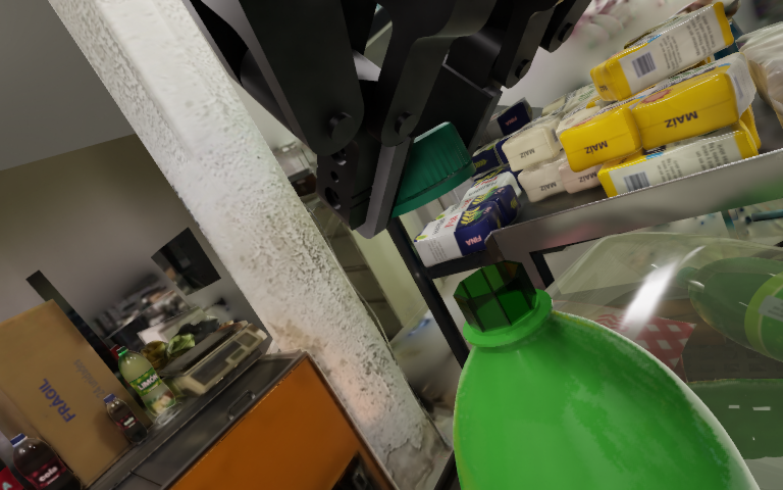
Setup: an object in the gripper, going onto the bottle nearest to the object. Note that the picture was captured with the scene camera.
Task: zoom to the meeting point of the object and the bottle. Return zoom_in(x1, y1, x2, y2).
zoom_in(350, 140, 610, 400)
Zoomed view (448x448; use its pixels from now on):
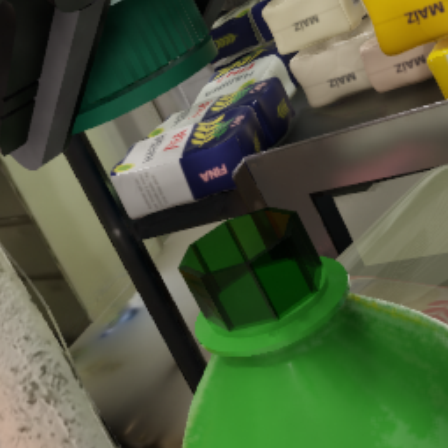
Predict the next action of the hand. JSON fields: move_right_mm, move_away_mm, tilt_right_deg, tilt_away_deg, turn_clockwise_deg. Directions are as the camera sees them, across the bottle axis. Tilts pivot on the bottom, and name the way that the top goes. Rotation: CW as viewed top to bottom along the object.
{"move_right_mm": 3.7, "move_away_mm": 9.7, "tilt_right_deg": -1, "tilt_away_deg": 1, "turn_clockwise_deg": 0}
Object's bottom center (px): (136, 92)
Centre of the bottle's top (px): (236, 240)
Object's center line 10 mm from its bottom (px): (111, 42)
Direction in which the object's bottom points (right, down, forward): [0.47, 0.85, 0.21]
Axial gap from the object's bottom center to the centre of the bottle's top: 37.2 mm
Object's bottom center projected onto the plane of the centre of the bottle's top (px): (227, 265)
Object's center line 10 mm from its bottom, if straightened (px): (110, 42)
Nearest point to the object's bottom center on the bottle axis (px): (151, 77)
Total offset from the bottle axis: 10.4 mm
